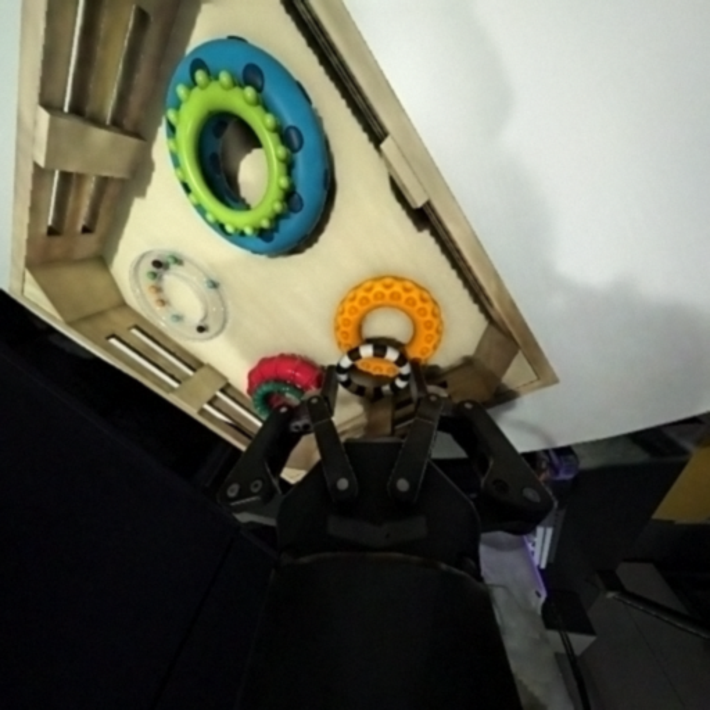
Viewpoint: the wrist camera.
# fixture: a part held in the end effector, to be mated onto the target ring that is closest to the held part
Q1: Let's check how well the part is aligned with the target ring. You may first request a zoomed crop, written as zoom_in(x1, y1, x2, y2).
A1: zoom_in(280, 250, 490, 460)
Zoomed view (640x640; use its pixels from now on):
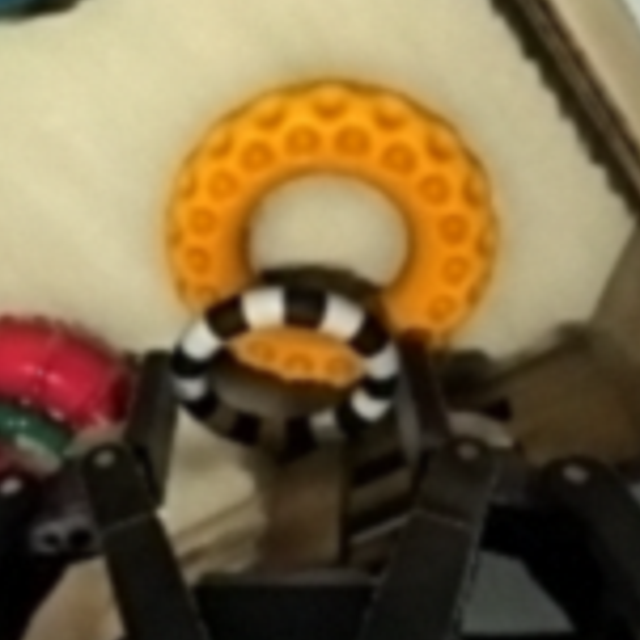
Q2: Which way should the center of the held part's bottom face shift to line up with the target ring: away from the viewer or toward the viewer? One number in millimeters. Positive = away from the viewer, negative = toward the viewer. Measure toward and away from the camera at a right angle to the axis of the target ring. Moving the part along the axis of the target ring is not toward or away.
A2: -26.3
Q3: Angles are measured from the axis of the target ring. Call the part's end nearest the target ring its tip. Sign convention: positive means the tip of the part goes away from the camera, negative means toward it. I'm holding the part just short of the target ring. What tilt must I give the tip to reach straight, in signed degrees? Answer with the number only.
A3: 11
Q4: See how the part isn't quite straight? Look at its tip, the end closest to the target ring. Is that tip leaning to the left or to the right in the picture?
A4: Left
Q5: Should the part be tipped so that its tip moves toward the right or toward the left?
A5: Its tip should move toward the right.
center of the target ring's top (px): [322, 267]
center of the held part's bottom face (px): [283, 362]
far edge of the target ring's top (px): [305, 383]
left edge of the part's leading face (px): [176, 358]
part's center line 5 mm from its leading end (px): [283, 376]
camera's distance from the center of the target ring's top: 17.9 cm
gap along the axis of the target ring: 8.1 mm
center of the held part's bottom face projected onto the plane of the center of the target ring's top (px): [285, 345]
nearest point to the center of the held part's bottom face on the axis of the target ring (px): [321, 282]
